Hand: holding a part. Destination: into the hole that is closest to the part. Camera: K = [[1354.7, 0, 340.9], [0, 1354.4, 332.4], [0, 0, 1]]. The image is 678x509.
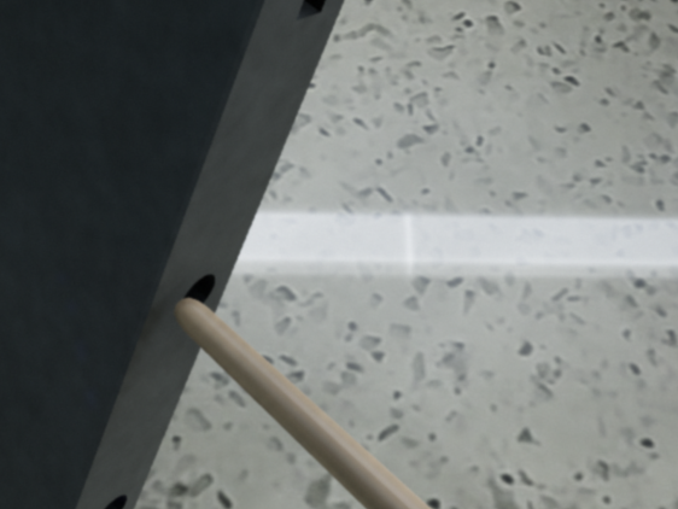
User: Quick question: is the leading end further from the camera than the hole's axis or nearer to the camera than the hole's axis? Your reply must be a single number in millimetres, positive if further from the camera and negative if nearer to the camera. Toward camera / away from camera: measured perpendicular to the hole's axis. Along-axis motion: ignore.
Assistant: -8
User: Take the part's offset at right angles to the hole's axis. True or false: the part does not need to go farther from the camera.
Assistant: False
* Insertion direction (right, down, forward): [-0.76, -0.60, 0.26]
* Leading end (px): (179, 303)
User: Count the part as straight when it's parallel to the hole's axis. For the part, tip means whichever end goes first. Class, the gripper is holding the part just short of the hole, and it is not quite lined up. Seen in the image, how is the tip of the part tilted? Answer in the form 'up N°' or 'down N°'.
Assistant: up 4°
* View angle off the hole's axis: 69 deg
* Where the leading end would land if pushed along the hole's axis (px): (166, 292)
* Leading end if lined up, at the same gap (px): (209, 305)
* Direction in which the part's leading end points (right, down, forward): [-0.73, -0.66, 0.18]
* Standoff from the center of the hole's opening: 2 mm
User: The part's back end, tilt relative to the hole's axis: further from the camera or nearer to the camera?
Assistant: Further
